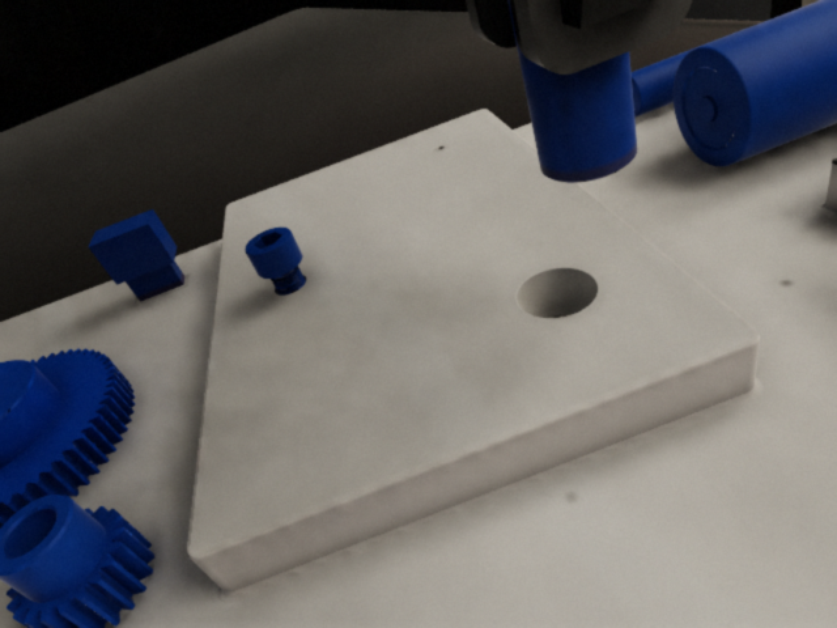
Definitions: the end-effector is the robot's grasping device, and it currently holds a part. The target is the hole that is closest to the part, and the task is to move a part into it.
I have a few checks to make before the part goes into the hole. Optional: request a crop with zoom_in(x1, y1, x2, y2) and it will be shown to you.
zoom_in(450, 60, 830, 440)
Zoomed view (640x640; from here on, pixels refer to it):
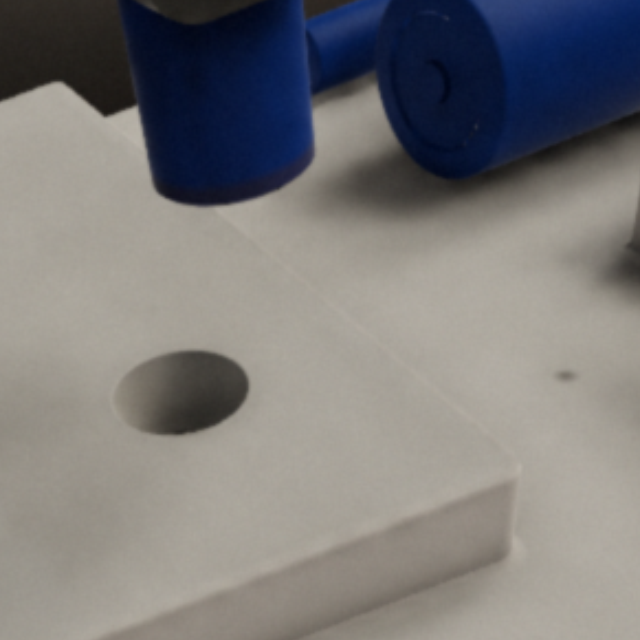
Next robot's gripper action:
Shift the part 9 mm left and 3 mm away from the camera. Then slide it straight in.
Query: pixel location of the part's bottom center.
(232, 168)
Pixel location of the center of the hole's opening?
(178, 390)
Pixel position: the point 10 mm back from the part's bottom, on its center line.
(218, 75)
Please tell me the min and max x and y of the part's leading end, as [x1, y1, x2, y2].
[153, 131, 315, 209]
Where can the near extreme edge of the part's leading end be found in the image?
(240, 205)
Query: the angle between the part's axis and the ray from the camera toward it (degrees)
64°
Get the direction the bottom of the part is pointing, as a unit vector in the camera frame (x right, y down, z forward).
[0.30, 0.75, 0.58]
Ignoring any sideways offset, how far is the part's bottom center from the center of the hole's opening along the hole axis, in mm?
30 mm
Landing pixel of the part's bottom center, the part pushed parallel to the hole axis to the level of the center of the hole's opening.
(256, 395)
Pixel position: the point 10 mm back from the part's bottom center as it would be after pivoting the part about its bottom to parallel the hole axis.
(222, 74)
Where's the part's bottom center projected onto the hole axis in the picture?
(142, 173)
